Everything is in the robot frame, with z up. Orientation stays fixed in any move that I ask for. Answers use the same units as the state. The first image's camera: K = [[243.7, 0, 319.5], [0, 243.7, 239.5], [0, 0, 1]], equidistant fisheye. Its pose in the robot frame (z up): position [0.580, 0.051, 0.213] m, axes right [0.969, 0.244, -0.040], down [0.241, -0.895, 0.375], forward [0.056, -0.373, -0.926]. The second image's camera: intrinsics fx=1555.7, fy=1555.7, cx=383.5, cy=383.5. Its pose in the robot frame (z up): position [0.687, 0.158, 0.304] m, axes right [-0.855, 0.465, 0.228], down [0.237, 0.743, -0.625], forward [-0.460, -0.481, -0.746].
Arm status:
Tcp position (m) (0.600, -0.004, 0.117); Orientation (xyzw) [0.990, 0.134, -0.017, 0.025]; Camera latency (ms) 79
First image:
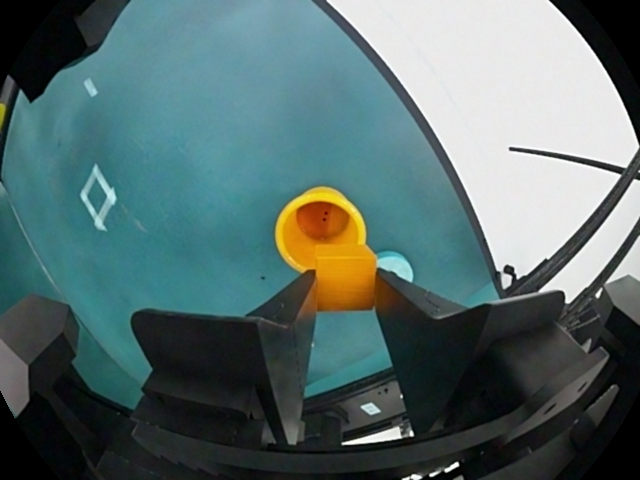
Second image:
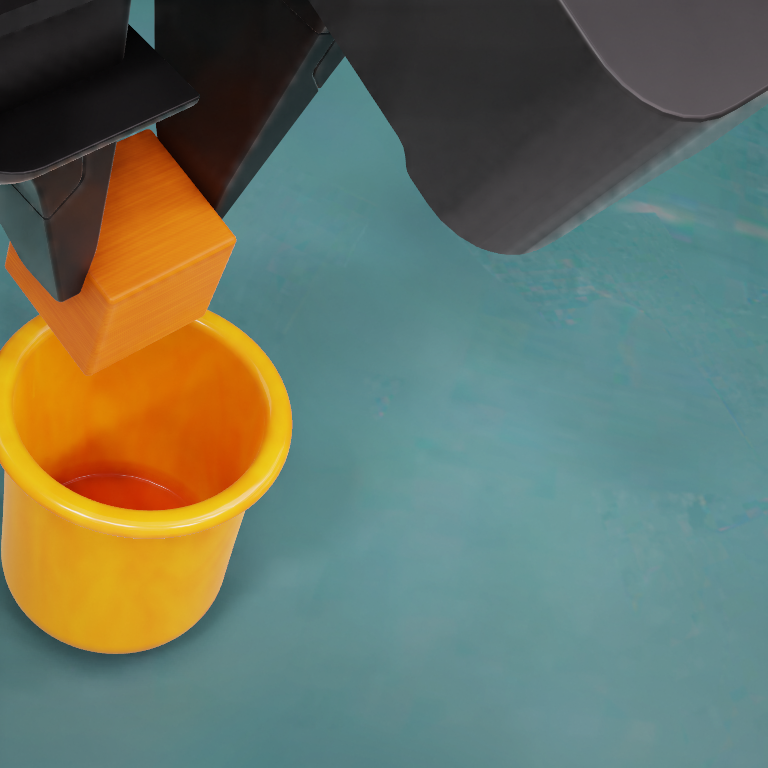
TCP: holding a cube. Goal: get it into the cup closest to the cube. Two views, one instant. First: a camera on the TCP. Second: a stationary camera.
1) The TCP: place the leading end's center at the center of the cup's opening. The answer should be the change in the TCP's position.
(-0.012, -0.002, -0.037)

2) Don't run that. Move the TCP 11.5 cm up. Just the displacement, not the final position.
(0.000, 0.000, 0.115)

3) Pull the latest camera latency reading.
79 ms
